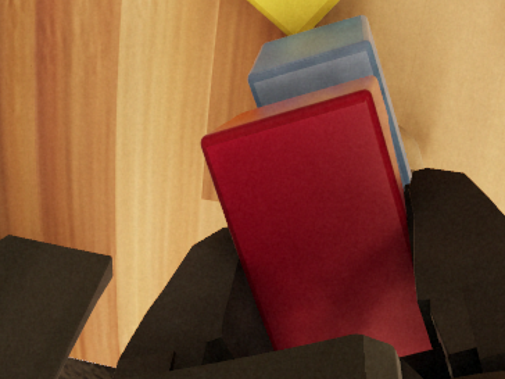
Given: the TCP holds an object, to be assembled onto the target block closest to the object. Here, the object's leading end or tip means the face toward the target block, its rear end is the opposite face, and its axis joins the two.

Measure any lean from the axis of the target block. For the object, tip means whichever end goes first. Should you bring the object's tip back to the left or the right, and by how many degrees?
The left, 4°

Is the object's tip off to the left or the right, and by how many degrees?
The right, 4°

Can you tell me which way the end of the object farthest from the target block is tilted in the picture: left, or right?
Left

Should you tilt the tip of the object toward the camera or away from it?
toward

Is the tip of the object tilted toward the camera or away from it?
away

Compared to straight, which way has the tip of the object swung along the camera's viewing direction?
Away from the camera

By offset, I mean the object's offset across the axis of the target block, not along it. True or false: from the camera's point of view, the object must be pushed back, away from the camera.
False

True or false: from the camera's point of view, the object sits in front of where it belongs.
False

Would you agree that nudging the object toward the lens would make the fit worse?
No
